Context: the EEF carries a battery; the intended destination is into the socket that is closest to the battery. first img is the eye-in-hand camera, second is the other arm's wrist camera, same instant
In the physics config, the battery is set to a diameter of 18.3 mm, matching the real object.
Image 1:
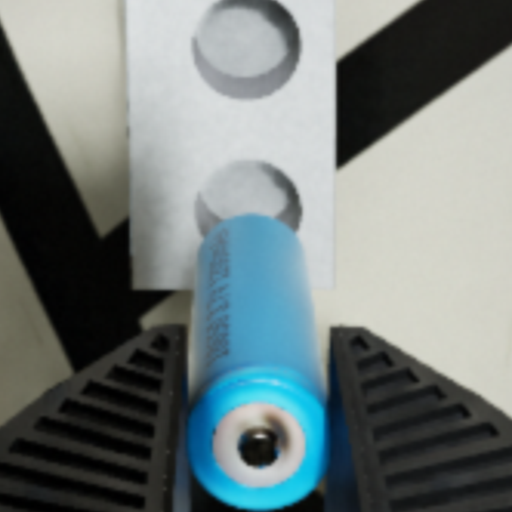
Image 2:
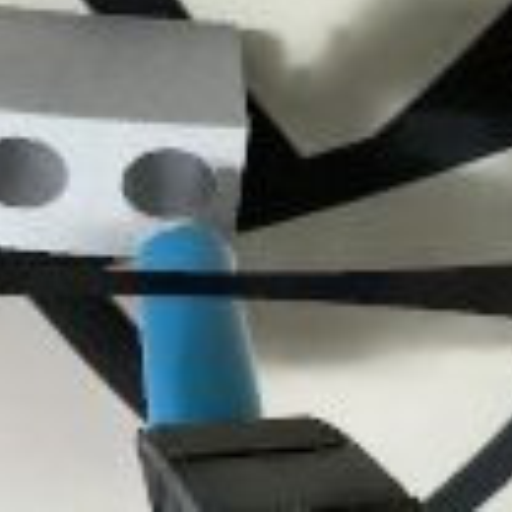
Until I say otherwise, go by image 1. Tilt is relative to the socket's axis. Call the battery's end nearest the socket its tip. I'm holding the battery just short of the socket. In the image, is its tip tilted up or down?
Up
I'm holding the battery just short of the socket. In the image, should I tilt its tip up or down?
Down
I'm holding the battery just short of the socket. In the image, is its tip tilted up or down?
Up
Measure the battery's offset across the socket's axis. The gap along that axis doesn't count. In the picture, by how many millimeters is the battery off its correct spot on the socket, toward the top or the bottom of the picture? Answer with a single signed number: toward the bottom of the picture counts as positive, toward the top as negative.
+2.8 mm
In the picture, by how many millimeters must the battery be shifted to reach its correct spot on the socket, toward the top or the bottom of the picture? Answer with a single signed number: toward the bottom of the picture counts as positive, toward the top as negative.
-2.8 mm
